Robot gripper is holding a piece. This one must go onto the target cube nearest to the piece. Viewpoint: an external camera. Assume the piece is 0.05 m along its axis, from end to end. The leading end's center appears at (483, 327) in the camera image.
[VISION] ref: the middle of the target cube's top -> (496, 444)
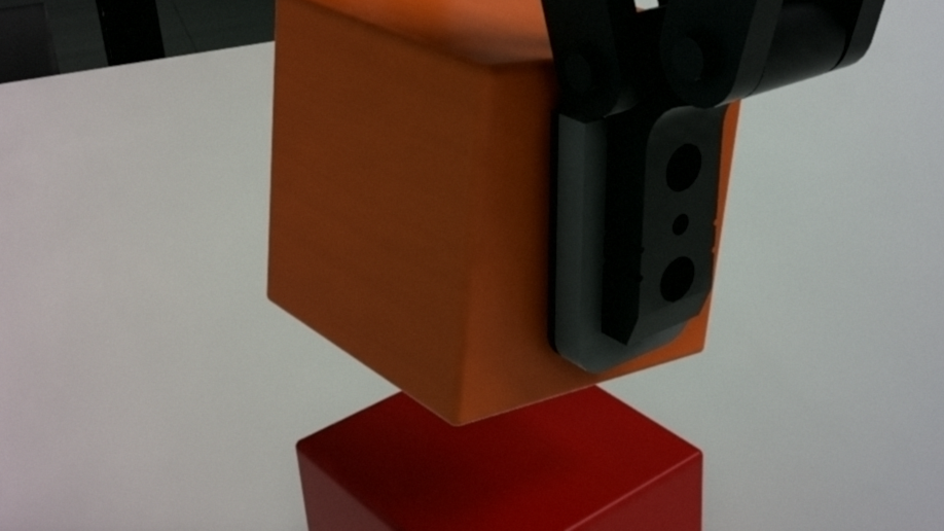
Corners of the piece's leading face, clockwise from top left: (263, 301), (504, 250), (707, 354), (454, 431)
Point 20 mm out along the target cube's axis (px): (489, 344)
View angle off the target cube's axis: 53 degrees
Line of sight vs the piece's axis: 66 degrees
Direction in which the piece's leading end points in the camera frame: [-0.09, 0.94, 0.34]
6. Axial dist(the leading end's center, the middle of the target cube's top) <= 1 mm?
No
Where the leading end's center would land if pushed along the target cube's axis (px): (492, 459)
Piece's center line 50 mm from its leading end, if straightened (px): (462, 26)
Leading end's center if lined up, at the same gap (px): (487, 314)
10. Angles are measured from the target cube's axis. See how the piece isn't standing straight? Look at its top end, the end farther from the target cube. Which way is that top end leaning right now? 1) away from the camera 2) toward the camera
1
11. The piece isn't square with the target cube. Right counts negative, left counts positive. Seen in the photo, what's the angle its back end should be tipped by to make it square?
8°
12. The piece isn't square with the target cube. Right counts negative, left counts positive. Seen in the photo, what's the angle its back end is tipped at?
-8°
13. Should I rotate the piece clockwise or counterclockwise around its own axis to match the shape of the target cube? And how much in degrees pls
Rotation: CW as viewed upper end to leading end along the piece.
0 degrees
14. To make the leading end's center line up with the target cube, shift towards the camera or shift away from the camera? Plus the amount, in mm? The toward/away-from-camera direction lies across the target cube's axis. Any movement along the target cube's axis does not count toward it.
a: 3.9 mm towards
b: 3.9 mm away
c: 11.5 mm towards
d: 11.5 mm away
b
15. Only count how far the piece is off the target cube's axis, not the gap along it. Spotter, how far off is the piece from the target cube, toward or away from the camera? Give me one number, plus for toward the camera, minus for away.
+3.9 mm
